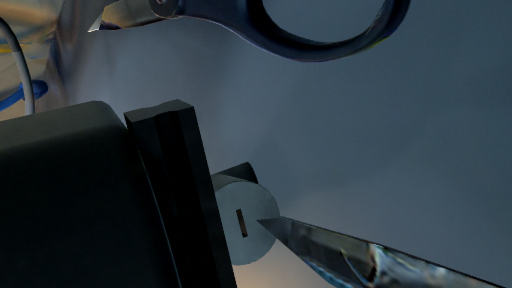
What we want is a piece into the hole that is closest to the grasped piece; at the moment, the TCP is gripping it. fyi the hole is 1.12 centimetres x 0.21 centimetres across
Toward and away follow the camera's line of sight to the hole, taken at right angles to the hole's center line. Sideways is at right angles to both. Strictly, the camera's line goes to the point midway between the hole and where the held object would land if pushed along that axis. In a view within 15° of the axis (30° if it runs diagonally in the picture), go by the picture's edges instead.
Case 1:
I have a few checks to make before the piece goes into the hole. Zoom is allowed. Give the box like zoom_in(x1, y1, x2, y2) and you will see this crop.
zoom_in(210, 180, 310, 280)
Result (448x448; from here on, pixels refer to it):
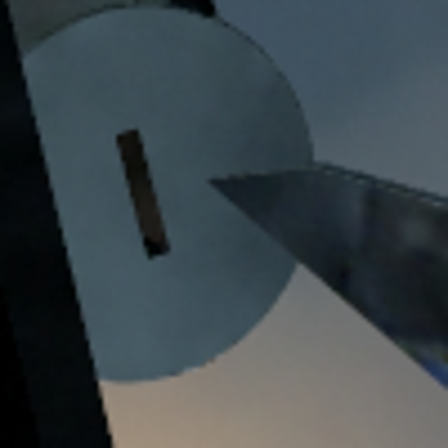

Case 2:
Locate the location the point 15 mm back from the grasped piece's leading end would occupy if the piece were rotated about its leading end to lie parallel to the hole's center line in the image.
(282,207)

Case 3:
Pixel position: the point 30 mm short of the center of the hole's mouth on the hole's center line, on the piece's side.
(282,257)

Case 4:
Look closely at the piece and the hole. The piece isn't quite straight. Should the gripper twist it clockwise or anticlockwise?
anticlockwise

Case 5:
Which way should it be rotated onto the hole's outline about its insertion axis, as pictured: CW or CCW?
CCW

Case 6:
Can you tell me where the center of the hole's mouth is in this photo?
(142,193)

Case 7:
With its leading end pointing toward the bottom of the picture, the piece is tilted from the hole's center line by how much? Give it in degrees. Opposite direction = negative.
0

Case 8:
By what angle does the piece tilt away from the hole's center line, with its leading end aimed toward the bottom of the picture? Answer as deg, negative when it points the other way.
0

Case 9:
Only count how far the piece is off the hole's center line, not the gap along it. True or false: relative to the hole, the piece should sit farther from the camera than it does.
False

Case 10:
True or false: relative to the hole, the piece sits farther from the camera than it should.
True

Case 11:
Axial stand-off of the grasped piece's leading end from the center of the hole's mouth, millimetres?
5 mm

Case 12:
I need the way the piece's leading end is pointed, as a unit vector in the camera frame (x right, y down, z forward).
[-0.50, -0.10, 0.86]

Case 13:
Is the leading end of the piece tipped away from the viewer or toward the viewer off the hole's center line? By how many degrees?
toward, 9°

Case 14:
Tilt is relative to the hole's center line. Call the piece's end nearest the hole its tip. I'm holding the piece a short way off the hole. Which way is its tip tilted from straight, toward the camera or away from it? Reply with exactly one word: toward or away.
toward

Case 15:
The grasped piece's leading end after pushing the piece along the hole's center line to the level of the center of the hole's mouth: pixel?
(191,169)

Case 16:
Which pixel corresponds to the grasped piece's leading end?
(212,178)

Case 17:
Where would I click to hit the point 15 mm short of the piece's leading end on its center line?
(307,218)

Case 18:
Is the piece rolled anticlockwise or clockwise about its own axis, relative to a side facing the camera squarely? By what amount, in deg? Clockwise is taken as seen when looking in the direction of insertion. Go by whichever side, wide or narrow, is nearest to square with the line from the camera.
anticlockwise, 26°
